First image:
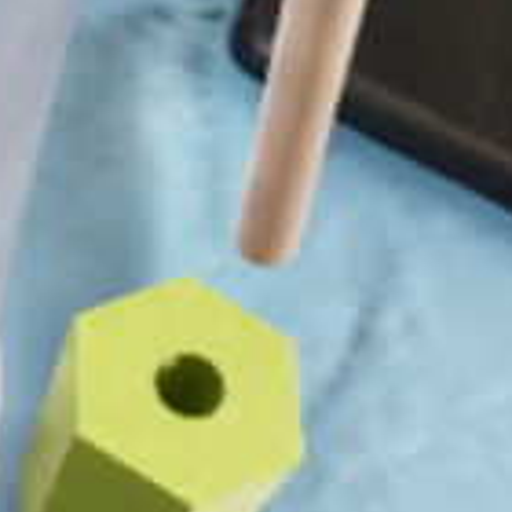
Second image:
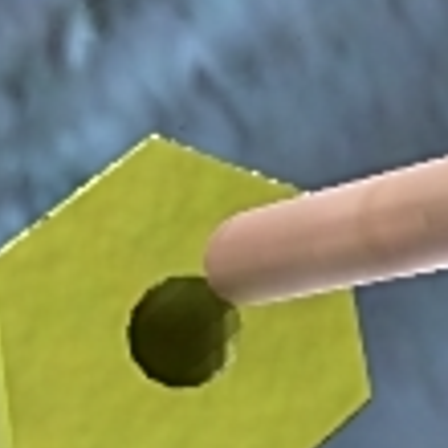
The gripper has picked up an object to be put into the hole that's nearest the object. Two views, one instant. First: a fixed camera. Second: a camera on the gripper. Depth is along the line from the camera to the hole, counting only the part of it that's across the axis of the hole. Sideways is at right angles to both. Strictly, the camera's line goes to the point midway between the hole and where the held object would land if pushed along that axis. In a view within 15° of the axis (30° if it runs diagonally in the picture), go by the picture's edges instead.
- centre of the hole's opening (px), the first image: (190, 385)

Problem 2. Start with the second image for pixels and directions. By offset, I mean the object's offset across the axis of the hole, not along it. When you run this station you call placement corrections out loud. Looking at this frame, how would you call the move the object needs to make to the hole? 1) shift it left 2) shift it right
2

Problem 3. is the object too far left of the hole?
yes

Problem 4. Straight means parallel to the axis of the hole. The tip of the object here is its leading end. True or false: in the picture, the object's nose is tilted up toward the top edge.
True

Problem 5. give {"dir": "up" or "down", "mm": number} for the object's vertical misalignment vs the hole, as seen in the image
{"dir": "down", "mm": 2.0}

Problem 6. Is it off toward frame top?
No
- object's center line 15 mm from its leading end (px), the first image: (290, 136)
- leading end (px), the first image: (263, 246)
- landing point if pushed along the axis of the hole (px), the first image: (198, 362)
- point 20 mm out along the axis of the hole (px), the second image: (270, 261)
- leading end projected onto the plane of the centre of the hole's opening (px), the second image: (141, 347)
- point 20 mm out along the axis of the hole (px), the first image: (239, 298)
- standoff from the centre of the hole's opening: 25.1 mm
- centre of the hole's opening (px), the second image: (185, 331)
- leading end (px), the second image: (247, 259)
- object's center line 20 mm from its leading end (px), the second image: (335, 238)

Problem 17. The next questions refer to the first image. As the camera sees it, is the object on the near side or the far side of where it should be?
the far side

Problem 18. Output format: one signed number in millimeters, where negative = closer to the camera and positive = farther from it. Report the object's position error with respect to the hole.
3.7
